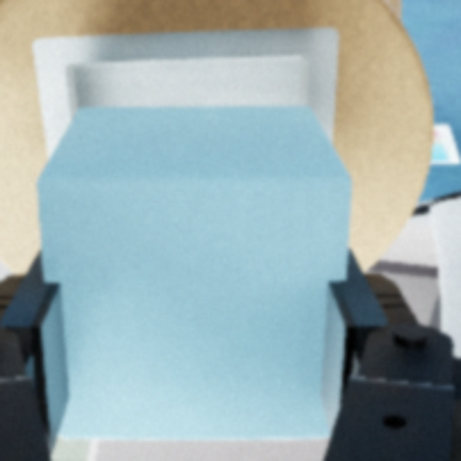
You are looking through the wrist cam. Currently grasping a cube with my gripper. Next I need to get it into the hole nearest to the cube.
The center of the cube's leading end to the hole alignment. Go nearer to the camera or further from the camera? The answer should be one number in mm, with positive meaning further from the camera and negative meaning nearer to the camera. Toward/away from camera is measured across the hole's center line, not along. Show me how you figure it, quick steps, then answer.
Leading end at x=195, y=215, hole at x=190, y=161
Gap along the axis ≈ 8.1 mm
Pushed straight in, it lands at x=194, y=194
Its miss has a component of 32.6 px further from the camera
Scale that way ≈ 3.67 px/mm
Offset = 32.6 / 3.67 = 8.9 mm
Final answer: -8.9
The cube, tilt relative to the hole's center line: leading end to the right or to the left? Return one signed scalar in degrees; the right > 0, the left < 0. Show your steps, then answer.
Leading end at x=195, y=215
30 mm back along its center line: x=195, y=271
If it were straight, that would be at x=197, y=309
The difference has a component of 1.9 px to the left
At about 5.28 px/mm, that's 1.9 / 5.28 = 0.4 mm
Its rear end leans asin(0.4 / 30) = 1° that way, so its leading end points to the right
Final answer: +1
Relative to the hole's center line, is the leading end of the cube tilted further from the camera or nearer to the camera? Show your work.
If it were straight, the cube would be seen about 37° from end-on
It's seen about 20° from end-on
Its rear end leans 37 - 20 = 17° nearer to the camera, so its leading end points further from the camera
Final answer: further
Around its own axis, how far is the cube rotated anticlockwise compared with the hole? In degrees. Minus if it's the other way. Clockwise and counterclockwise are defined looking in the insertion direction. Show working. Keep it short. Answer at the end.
Across its leading end, its midline runs from x=82, y=215 to x=308, y=215
Matched to the hole, that would run from x=82, y=218 to x=308, y=212
So it's rolled about 2° clockwise
Final answer: -2
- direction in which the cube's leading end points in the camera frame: [0.03, -0.30, 0.95]
